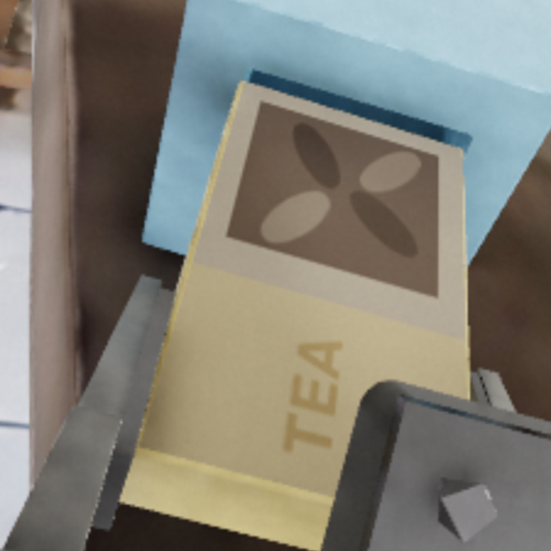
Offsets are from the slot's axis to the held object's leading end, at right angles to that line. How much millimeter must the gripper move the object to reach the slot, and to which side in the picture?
2 mm to the right

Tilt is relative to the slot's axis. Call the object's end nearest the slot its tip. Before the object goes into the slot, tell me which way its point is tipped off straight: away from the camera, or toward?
Toward

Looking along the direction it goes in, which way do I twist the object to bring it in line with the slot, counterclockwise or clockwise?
Twist it 3° counterclockwise.

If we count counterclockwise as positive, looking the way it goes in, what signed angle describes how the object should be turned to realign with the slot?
3°

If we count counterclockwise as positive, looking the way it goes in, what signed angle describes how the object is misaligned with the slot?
-3°

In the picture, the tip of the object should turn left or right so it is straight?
right

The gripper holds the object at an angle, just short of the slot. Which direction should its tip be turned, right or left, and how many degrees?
Right, 2 degrees

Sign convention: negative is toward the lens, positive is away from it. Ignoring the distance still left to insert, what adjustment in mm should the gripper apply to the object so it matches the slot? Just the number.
4

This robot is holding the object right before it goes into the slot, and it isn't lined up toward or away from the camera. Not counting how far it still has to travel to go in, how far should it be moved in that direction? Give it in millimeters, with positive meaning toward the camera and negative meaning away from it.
-4 mm

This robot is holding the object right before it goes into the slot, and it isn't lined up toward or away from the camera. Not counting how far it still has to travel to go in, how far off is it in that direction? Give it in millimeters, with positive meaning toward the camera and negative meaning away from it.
+4 mm
